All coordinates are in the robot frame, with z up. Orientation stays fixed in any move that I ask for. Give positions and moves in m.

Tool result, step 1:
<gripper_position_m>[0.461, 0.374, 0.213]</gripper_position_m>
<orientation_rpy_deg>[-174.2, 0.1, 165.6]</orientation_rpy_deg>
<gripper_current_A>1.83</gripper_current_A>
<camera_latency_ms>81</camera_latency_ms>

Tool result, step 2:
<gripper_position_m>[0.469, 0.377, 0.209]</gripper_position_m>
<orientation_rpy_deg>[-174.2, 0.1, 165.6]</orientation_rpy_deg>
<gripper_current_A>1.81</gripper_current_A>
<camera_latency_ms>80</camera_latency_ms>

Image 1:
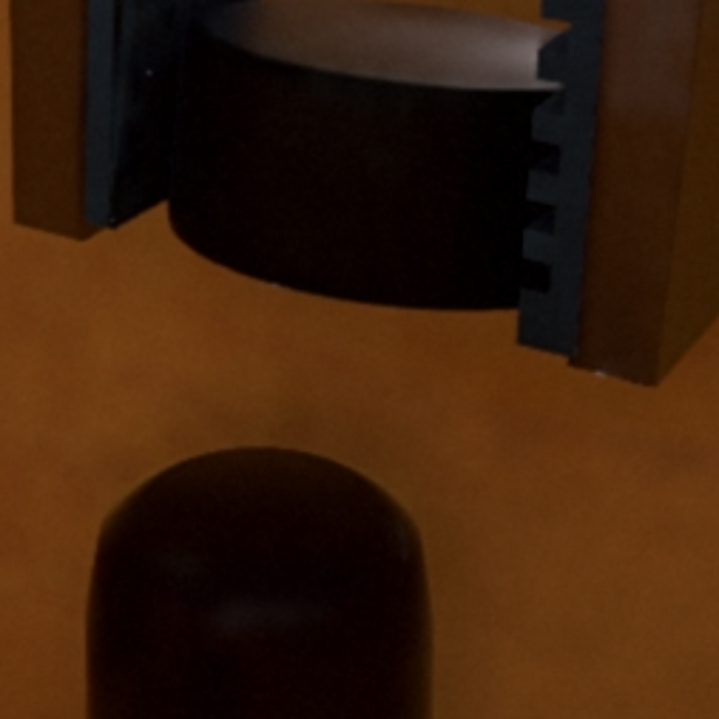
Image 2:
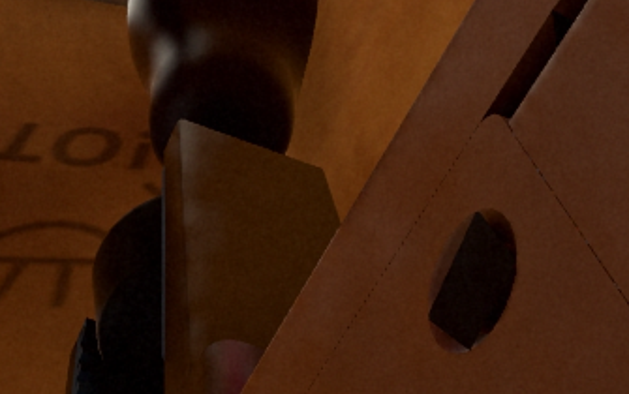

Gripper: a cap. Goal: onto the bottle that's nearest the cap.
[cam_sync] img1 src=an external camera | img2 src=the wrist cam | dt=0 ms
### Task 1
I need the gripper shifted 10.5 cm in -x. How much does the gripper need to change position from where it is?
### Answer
[-0.105, 0.000, 0.000]
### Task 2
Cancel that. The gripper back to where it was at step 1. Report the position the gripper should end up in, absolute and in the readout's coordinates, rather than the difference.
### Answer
[0.461, 0.374, 0.213]
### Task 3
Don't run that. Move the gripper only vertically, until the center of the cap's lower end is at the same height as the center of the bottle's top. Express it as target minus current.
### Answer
[0.000, 0.000, -0.025]
